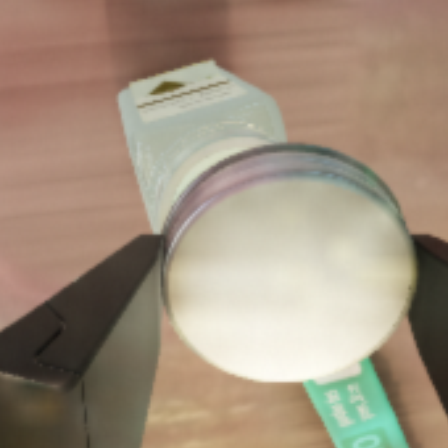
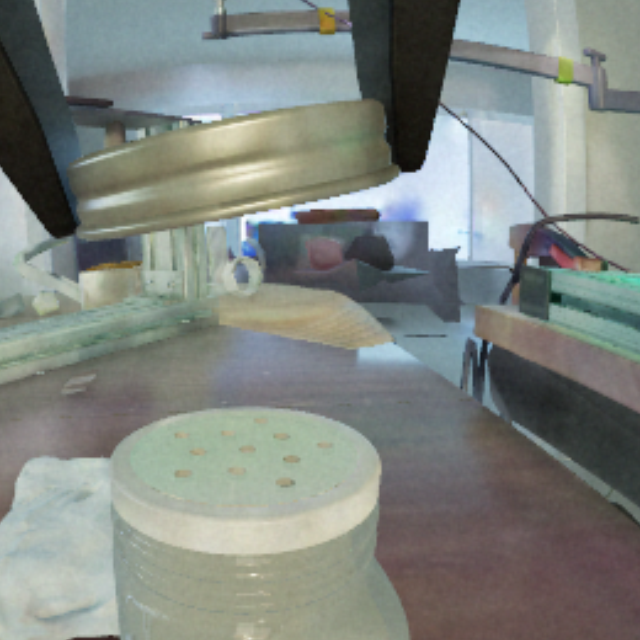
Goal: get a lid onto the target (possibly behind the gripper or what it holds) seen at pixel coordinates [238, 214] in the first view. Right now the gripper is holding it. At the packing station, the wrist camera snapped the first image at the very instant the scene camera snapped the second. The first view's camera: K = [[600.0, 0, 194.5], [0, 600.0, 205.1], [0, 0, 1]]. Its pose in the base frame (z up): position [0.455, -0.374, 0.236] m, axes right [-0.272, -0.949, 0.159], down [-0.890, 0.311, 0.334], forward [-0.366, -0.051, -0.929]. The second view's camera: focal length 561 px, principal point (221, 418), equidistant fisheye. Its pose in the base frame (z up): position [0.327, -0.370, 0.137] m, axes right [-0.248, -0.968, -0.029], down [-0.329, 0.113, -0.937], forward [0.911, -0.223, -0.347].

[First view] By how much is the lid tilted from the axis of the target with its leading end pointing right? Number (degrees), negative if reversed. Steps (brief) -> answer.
Leading end at (281, 255)
10 mm back along its center line: (287, 287)
If it were straight, that would be at (298, 280)
The difference has a component of 10.4 px left
At about 5.75 px/mm, that's 10.4 / 5.75 = 1.8 mm
Its rear end leans asin(1.8 / 10) = 10° that way, so its leading end points right
Answer: +10
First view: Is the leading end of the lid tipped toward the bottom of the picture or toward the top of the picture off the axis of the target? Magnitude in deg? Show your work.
Leading end at (281, 255)
10 mm back along its center line: (287, 287)
If it were straight, that would be at (298, 280)
The difference has a component of 7.3 px toward the bottom of the picture
At about 5.36 px/mm, that's 7.3 / 5.36 = 1.4 mm
Its rear end leans asin(1.4 / 10) = 8° that way, so its leading end points toward the top of the picture
Answer: 8 degrees up
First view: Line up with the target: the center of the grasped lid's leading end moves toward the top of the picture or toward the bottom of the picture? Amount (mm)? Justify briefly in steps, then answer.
Leading end at (281, 255), target at (238, 214)
Gap along the axis ≈ 34.9 mm
Pushed straight on, it lands at (238, 194)
Its miss has a component of 19.8 px toward the top of the picture
Scale that way ≈ 3.95 px/mm
Offset = 19.8 / 3.95 = 5.0 mm
Answer: 5.0 mm down
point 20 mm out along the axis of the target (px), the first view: (260, 248)
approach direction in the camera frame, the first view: [-0.16, -0.33, 0.93]
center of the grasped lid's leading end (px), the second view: (237, 199)
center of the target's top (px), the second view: (245, 449)
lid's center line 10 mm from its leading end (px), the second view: (222, 129)
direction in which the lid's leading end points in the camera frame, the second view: [0.21, 0.86, 0.46]
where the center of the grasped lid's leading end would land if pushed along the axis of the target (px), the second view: (243, 435)
